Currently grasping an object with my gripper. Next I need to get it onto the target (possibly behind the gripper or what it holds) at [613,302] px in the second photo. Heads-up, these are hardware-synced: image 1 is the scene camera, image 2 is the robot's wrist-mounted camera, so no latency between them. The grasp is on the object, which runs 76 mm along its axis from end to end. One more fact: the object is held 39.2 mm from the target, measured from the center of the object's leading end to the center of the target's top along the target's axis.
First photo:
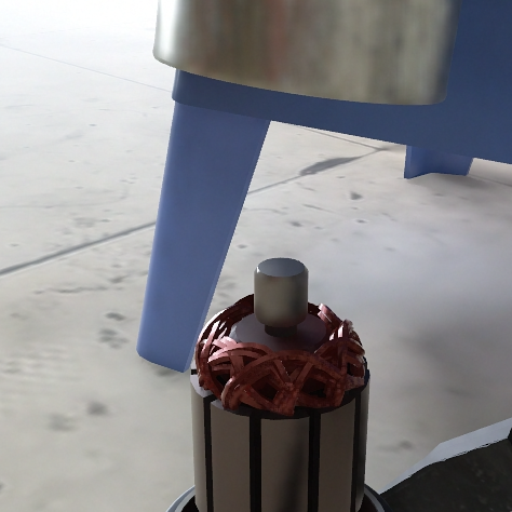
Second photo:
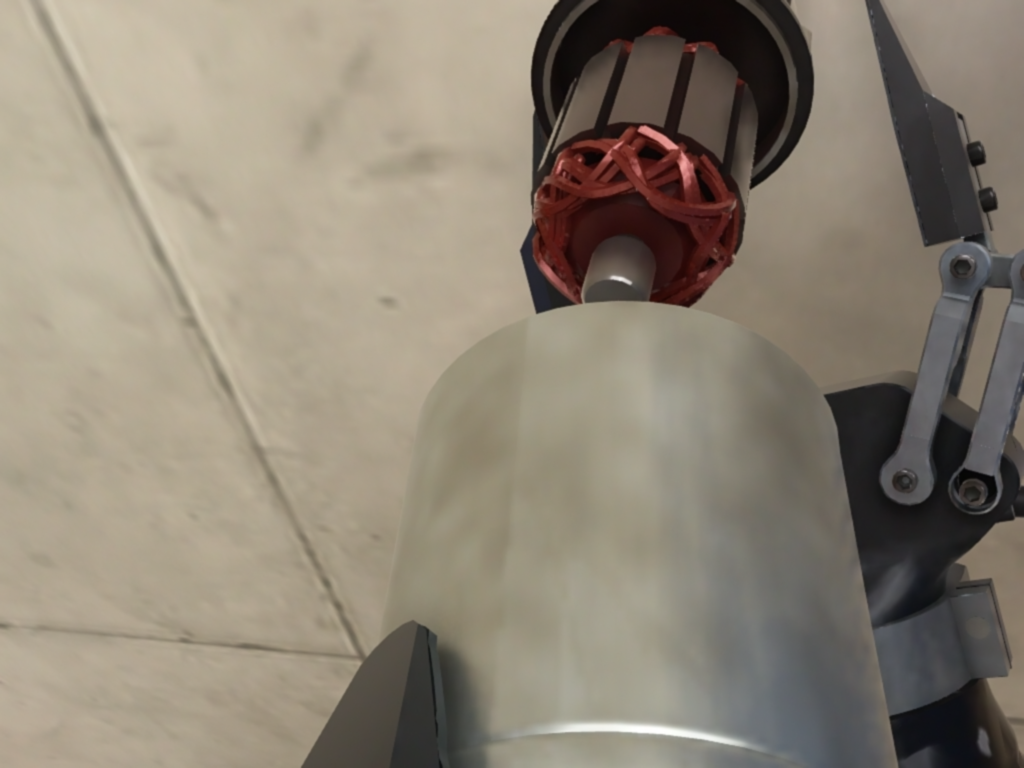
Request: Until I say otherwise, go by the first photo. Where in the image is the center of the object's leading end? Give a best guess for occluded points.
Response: (301, 75)

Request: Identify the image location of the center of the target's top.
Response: (281, 266)

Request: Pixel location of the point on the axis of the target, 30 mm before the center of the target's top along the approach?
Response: (282, 129)

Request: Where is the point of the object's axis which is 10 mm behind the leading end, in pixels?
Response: (308, 24)

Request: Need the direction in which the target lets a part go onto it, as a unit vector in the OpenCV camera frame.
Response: [-0.04, 0.91, 0.40]

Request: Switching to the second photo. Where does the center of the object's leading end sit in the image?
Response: (622, 462)

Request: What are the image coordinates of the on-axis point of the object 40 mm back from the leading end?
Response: (621, 718)

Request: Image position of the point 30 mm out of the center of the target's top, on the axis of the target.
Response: (581, 427)

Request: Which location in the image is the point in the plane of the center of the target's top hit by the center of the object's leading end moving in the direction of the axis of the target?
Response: (659, 290)

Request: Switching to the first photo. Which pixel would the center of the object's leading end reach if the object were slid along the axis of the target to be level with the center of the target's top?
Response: (298, 253)

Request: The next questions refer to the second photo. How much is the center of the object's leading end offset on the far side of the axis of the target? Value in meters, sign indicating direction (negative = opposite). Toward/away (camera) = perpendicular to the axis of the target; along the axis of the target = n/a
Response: -0.0047

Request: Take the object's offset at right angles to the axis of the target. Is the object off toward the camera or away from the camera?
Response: toward the camera

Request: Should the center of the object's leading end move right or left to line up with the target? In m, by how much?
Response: Left, 0.0069 m

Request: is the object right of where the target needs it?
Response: yes

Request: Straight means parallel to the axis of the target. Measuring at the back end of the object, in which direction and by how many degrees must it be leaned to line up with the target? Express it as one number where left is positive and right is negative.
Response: +9°

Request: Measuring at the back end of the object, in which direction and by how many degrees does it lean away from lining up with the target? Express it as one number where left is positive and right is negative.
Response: -9°

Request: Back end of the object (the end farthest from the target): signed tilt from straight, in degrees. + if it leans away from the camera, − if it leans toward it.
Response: -2°
